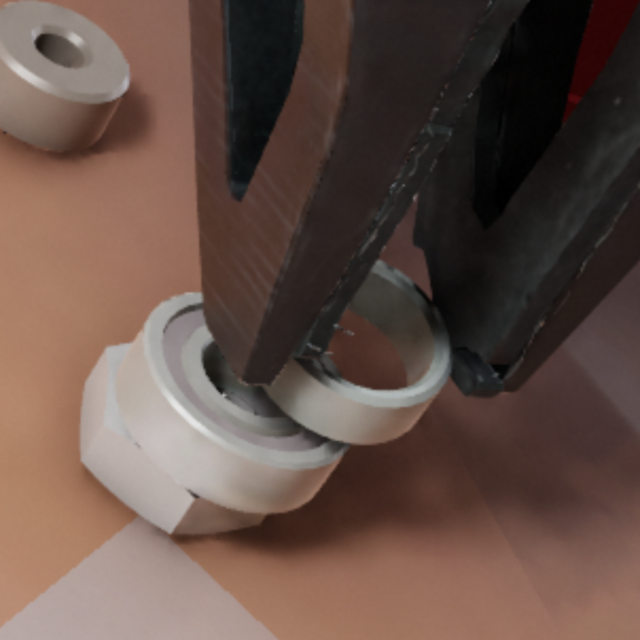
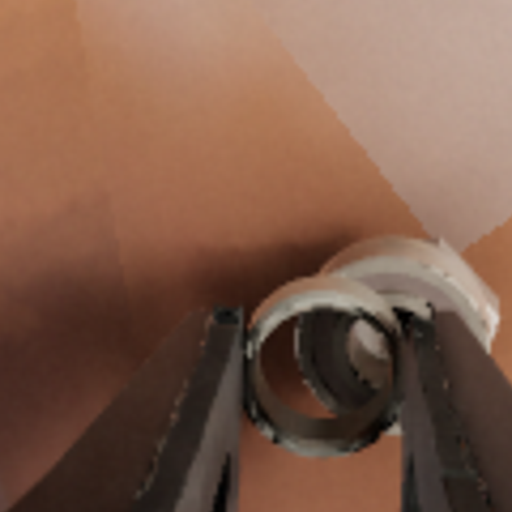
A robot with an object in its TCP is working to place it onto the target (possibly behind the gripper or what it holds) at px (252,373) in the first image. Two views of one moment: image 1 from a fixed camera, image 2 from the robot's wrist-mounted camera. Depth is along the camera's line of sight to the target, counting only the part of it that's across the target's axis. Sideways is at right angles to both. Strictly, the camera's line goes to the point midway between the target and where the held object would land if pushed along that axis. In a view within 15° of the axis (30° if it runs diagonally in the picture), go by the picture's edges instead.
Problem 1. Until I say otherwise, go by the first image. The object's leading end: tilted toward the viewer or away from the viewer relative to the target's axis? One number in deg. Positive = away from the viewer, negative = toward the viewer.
10

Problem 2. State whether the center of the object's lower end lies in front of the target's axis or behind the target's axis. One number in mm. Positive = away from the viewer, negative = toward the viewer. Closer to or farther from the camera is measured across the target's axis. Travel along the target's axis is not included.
4.0

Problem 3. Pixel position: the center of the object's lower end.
[333, 367]

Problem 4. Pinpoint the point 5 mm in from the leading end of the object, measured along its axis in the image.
[355, 335]

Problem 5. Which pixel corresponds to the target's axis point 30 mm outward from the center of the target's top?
[405, 133]

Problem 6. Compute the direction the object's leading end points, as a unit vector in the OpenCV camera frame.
[-0.26, 0.66, 0.70]

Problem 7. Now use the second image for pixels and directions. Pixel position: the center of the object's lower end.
[324, 353]

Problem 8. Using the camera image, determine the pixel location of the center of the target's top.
[391, 350]

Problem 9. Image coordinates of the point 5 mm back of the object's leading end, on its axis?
[323, 370]

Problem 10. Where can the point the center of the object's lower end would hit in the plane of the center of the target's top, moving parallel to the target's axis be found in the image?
[328, 341]

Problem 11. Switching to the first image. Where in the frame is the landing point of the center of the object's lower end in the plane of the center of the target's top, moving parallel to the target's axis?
[320, 387]
